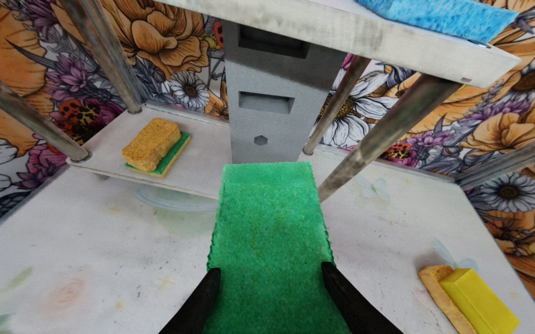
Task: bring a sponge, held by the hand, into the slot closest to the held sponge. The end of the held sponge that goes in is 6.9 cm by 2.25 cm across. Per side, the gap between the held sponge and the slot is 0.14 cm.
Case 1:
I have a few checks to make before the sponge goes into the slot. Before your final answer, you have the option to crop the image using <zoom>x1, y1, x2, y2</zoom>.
<zoom>40, 4, 370, 334</zoom>
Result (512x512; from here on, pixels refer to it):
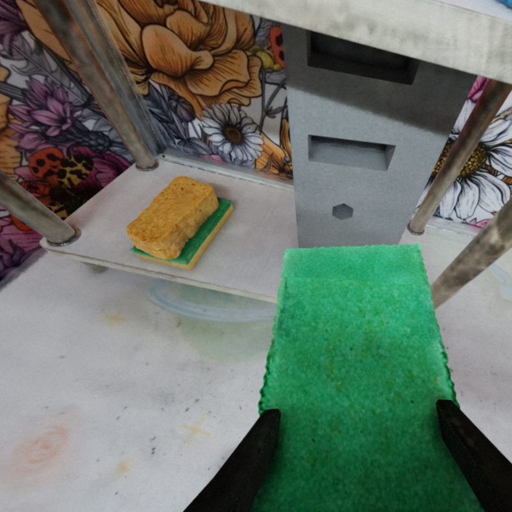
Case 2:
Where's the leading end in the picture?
(352, 256)
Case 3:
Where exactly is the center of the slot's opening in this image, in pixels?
(350, 154)
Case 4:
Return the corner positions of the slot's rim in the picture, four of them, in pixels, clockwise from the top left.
(307, 134), (395, 145), (388, 171), (308, 162)
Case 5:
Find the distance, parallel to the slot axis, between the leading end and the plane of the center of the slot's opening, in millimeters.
112.5 mm
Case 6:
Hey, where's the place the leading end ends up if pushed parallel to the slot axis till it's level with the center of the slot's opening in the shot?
(350, 142)
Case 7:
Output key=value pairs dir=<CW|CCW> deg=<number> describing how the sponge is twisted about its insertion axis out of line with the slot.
dir=CCW deg=9
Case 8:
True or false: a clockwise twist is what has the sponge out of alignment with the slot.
False
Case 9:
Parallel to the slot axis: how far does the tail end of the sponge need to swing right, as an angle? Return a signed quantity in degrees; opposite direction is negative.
-1
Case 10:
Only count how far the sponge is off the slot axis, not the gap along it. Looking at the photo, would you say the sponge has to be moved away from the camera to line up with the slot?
Yes
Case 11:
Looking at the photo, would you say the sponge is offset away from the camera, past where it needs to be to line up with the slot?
No
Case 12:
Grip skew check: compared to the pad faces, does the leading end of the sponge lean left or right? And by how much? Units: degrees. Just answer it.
0°
